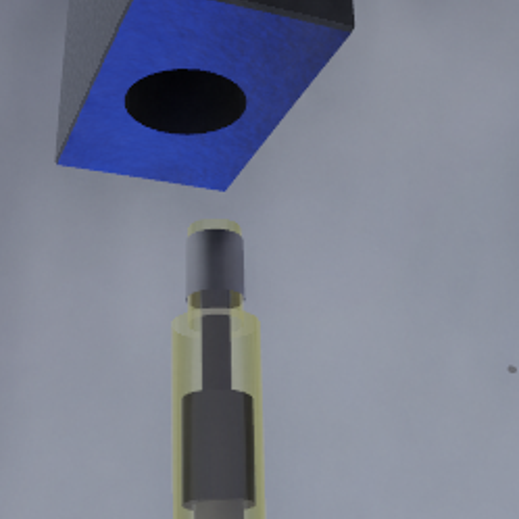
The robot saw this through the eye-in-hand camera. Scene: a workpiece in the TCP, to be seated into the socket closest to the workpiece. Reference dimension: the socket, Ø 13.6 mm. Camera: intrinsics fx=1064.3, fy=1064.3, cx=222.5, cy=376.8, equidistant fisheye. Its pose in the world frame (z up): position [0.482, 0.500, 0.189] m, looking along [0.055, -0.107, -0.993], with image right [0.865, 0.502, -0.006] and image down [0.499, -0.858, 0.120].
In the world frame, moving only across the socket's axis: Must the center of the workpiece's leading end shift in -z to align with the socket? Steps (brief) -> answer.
Move right ≈ -3.3 mm, along [0.87, 0.49, -0.03]
Move away from the camera ≈ -6.5 mm, along [0.19, -0.38, -0.91]
z: -3.3 × -0.03 + -6.5 × -0.91 = 6.0 mm
Answer: No
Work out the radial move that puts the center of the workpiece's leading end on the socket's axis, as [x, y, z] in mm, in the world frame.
[-4.1, 0.8, 6.0]
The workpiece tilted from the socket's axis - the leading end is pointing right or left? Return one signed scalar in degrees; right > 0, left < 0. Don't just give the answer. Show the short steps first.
Leading end at [214, 229]
20 mm back along its center line: [217, 402]
If it were straight, that would be at [214, 402]
The difference has a component of 3.1 px right
At about 9.53 px/mm, that's 3.1 / 9.53 = 0.3 mm
Its back end leans asin(0.3 / 20) = 1° that way, so its leading end points left
Answer: -1
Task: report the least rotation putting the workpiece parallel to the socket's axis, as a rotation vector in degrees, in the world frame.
[0, 0, -1]
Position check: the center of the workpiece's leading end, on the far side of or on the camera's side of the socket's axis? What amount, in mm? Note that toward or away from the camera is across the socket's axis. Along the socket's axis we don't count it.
6.5 mm to the far side
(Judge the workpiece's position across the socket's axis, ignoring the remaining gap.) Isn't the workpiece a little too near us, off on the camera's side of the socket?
No
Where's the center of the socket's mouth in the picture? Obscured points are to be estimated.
[185, 103]
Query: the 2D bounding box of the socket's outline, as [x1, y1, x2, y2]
[124, 68, 247, 134]
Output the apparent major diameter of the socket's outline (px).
123
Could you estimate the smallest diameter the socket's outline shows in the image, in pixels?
66
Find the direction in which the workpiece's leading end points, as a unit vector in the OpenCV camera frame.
[-0.02, -0.95, 0.31]
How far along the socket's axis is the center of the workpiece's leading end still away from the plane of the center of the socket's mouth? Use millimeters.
12.6 mm
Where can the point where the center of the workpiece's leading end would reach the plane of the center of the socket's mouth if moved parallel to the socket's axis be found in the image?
[214, 133]
